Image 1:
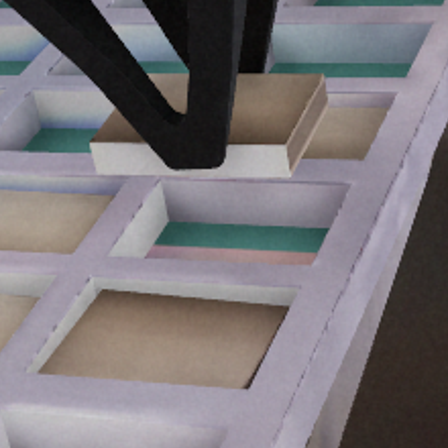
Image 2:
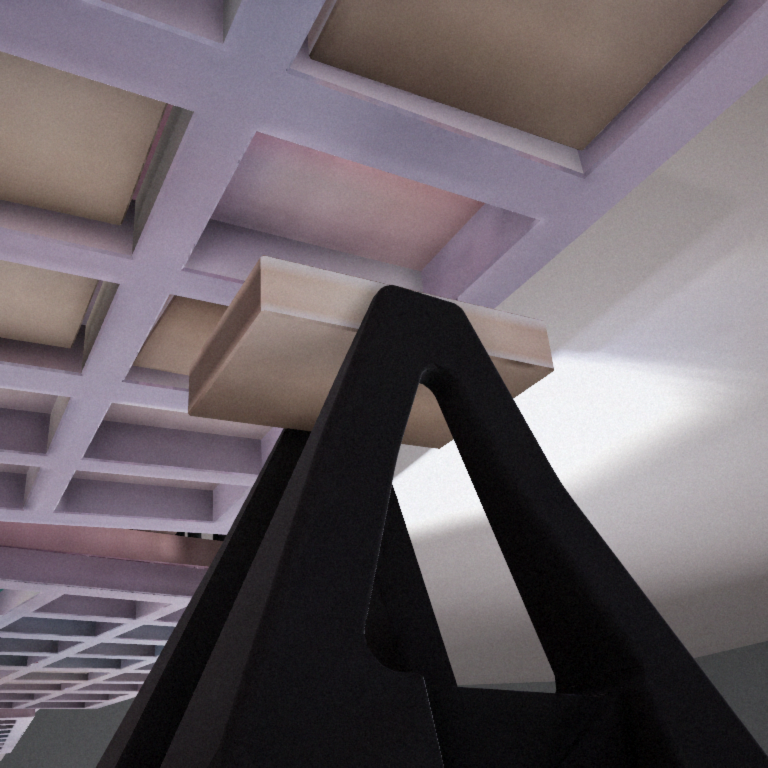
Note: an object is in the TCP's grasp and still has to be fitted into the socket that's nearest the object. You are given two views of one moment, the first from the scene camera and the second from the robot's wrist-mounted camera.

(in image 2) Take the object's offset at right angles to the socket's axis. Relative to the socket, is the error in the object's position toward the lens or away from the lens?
Toward the lens
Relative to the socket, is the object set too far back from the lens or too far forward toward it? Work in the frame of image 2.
Too far forward toward the lens, 2 mm.
